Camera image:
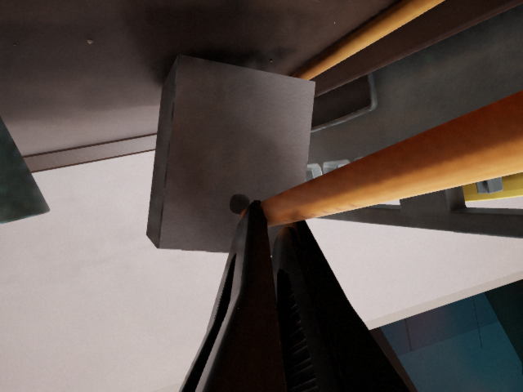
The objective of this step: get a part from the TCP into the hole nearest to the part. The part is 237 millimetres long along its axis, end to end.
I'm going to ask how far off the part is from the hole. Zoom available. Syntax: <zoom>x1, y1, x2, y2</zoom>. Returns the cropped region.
<zoom>170, 170, 290, 290</zoom>
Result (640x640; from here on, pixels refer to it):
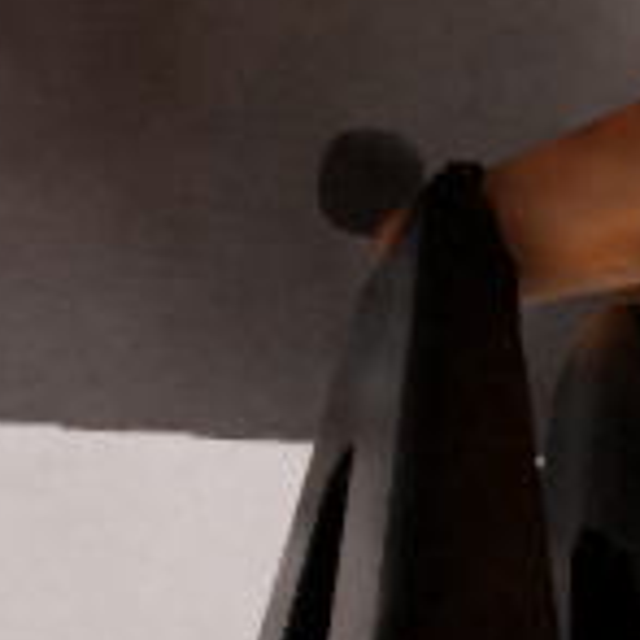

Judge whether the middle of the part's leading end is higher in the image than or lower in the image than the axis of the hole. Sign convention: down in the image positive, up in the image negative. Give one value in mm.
4
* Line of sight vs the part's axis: 15°
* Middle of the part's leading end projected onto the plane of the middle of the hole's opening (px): (297, 239)
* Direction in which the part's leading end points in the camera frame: [-0.28, 0.13, 0.95]

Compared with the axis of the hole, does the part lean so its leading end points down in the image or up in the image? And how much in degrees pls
Down, 8°

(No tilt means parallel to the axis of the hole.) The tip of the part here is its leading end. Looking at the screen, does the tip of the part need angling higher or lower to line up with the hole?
Higher

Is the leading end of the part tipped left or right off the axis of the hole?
Right

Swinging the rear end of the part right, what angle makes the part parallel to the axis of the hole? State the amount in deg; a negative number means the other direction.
2
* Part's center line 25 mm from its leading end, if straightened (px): (565, 292)
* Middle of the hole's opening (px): (371, 182)
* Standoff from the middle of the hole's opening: 32 mm
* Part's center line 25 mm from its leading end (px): (547, 225)
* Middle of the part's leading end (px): (424, 264)
